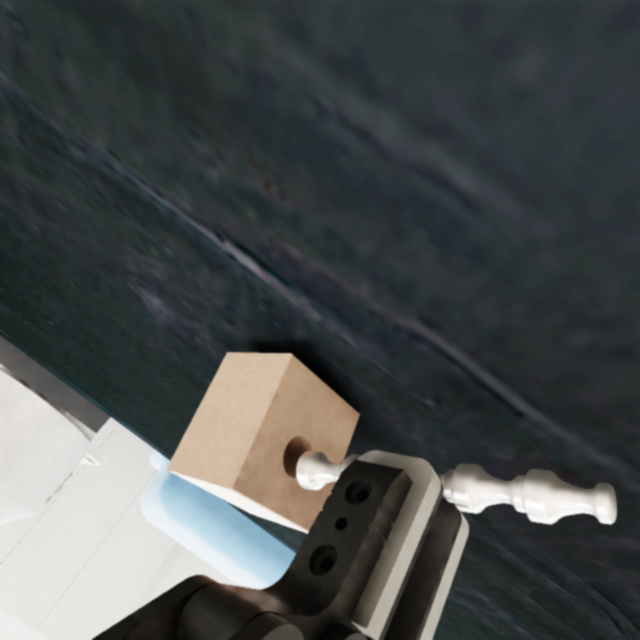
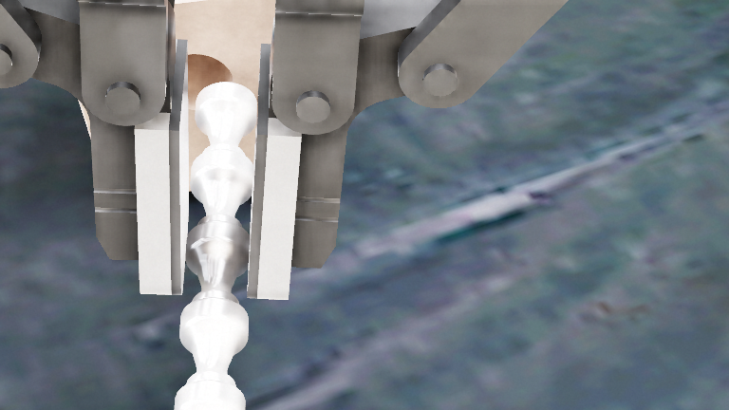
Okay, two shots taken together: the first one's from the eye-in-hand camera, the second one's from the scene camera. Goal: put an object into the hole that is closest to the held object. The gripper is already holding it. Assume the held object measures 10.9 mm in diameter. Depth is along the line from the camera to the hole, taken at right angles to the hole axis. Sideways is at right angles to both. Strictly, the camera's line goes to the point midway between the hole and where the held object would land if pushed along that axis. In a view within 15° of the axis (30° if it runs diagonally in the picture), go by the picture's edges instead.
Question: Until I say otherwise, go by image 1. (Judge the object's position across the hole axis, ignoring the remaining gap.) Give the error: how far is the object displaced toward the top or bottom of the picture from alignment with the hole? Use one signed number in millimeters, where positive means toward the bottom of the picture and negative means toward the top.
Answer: +3.2 mm
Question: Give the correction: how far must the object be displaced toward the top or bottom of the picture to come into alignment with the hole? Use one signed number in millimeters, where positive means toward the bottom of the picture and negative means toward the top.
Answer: -3.2 mm
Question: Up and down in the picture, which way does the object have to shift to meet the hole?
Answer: Up
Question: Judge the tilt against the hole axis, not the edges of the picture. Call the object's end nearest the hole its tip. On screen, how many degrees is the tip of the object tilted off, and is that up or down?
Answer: 5°, down
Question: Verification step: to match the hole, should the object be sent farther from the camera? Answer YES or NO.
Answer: YES
